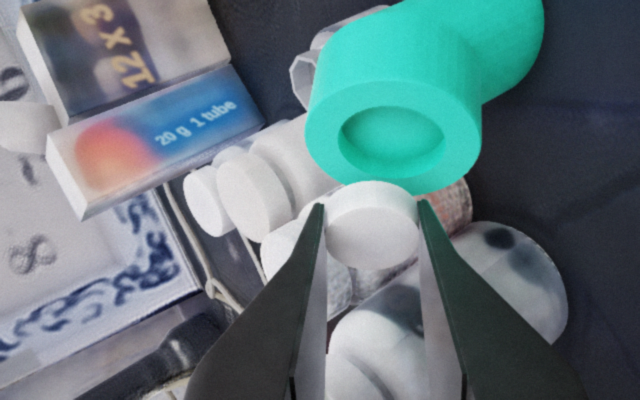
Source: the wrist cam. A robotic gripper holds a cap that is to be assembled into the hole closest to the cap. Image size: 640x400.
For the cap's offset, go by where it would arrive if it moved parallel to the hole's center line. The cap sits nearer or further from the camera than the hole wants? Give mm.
Further, 16 mm.
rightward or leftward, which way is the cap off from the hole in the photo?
leftward
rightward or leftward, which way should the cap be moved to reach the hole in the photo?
rightward
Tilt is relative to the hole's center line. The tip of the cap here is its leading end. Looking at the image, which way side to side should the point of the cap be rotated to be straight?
Right
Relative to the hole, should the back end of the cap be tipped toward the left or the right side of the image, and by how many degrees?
Toward the left side, 7 degrees
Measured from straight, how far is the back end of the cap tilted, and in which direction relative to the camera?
8°, toward the camera
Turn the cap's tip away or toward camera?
toward
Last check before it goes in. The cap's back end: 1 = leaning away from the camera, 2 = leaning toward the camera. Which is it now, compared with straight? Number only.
2
